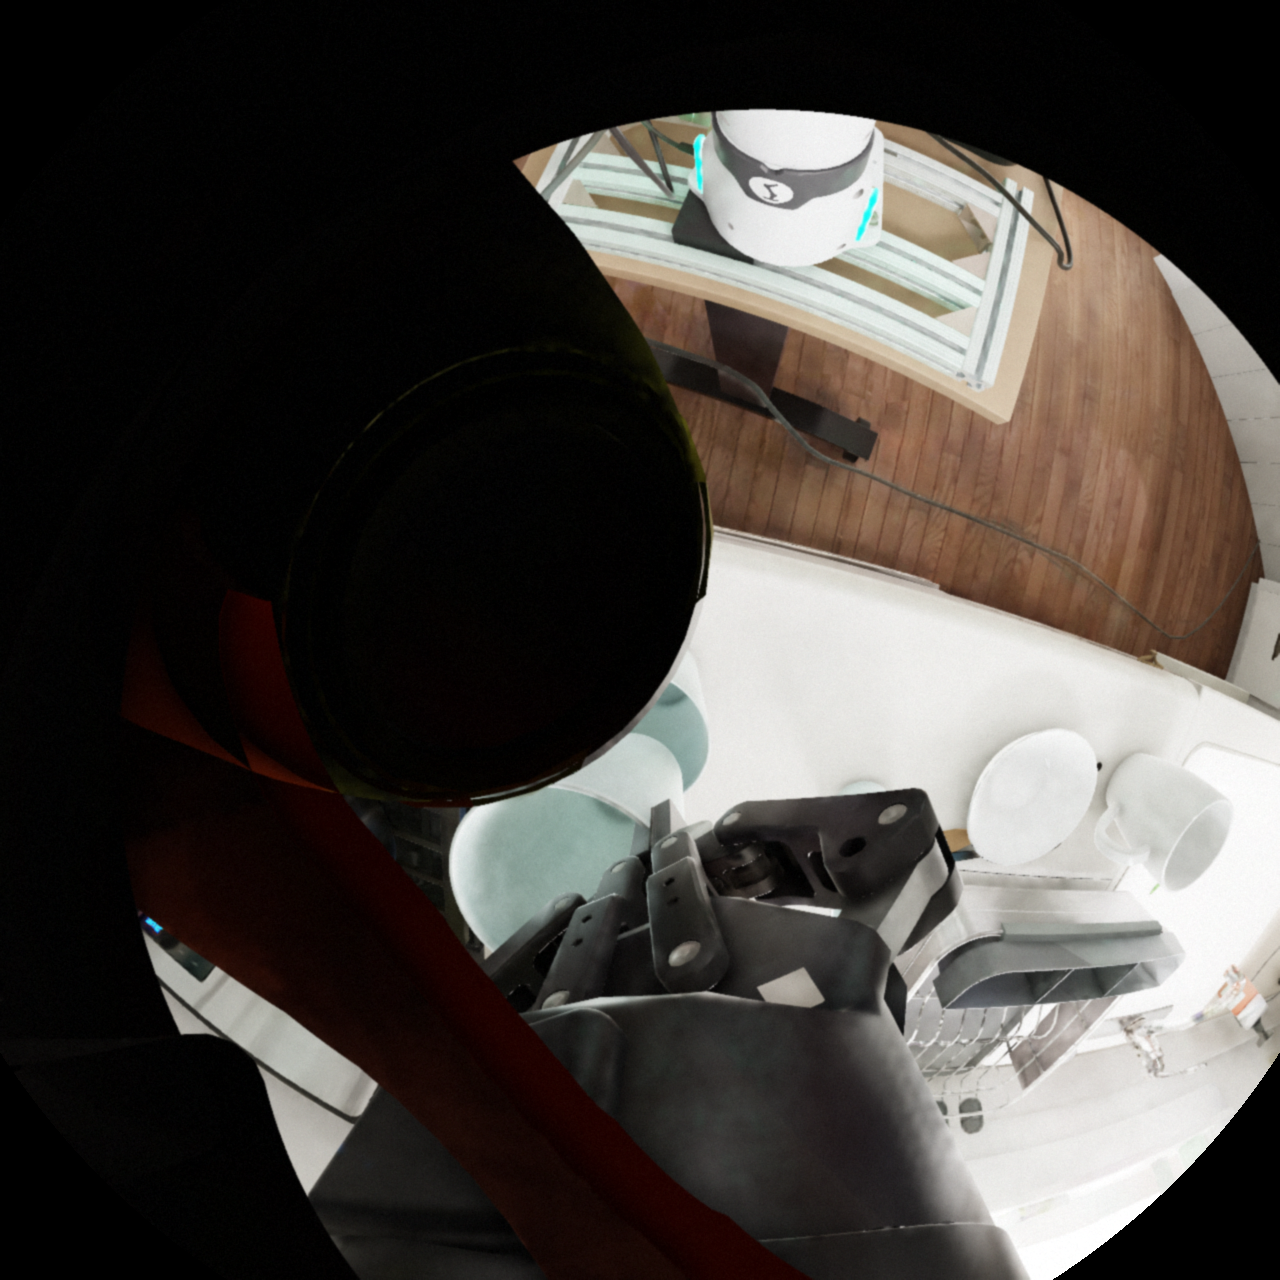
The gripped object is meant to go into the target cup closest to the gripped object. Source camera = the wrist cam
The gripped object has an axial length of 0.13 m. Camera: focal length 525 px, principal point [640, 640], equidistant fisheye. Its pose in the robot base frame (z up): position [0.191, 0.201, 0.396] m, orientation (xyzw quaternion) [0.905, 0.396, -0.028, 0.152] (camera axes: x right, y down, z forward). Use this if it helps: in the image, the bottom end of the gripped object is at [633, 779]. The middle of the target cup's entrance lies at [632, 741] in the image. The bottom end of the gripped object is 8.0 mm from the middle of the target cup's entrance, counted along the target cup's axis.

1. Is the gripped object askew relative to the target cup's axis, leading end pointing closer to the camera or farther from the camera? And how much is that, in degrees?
9° farther

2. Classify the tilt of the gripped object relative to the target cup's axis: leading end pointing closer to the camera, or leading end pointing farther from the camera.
farther

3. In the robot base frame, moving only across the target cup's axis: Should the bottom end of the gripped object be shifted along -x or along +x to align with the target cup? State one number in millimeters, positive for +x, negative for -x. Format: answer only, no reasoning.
-15.8

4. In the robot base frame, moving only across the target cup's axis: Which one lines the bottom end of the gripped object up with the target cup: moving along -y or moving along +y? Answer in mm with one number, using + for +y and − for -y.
12.5

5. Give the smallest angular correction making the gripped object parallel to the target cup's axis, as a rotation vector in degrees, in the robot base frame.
[6, 8, 0]

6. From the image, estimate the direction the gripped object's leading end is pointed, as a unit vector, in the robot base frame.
[0.14, -0.11, -0.98]

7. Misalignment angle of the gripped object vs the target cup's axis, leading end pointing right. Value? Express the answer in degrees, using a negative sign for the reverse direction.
4

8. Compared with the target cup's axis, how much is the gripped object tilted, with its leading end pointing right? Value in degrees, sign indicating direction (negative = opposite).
4

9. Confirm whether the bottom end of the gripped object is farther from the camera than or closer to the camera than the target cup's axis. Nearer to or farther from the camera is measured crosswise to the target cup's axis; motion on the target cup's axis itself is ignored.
farther
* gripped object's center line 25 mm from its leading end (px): [624, 794]
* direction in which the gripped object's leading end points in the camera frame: [0.18, -0.08, 0.98]
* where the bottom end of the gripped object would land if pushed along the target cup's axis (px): [636, 772]
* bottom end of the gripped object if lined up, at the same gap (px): [630, 747]
